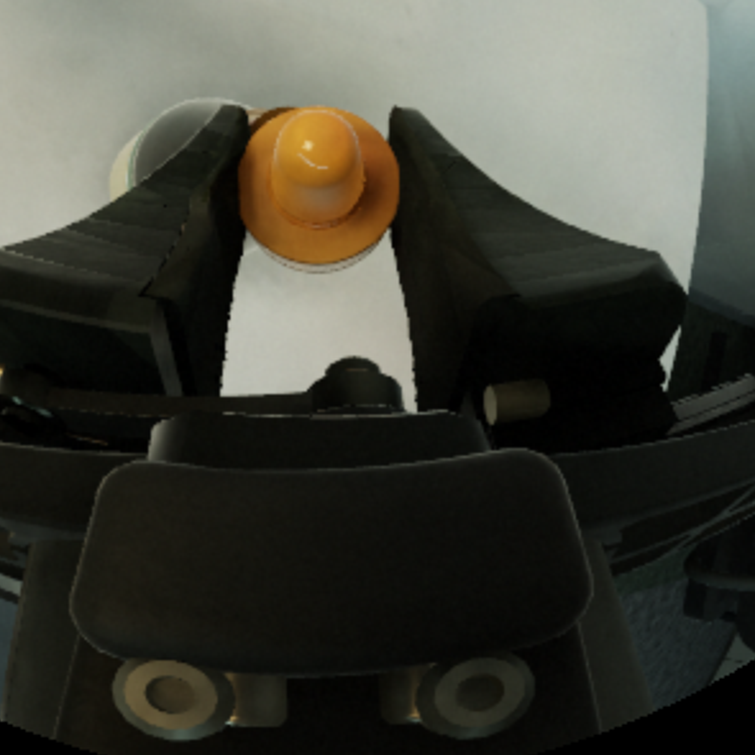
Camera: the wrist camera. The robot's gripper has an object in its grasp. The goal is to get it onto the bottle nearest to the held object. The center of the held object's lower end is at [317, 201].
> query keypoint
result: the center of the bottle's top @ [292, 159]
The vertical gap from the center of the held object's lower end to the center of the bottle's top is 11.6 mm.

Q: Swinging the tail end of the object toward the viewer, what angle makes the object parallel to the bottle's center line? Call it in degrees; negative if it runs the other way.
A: -23
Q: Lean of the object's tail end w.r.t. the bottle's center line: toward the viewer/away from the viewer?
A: Toward
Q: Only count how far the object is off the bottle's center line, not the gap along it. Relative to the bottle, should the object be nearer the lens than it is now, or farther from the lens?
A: Farther
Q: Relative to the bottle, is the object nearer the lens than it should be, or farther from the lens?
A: Nearer
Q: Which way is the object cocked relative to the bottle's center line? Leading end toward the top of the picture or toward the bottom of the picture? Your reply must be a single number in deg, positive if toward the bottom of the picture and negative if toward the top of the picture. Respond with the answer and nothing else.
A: 12
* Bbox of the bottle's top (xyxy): [240, 106, 341, 213]
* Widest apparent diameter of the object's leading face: 149 px
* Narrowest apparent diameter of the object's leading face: 141 px
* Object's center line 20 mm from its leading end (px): [317, 181]
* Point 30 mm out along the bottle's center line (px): [356, 142]
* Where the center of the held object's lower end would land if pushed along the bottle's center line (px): [295, 203]
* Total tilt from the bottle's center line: 26°
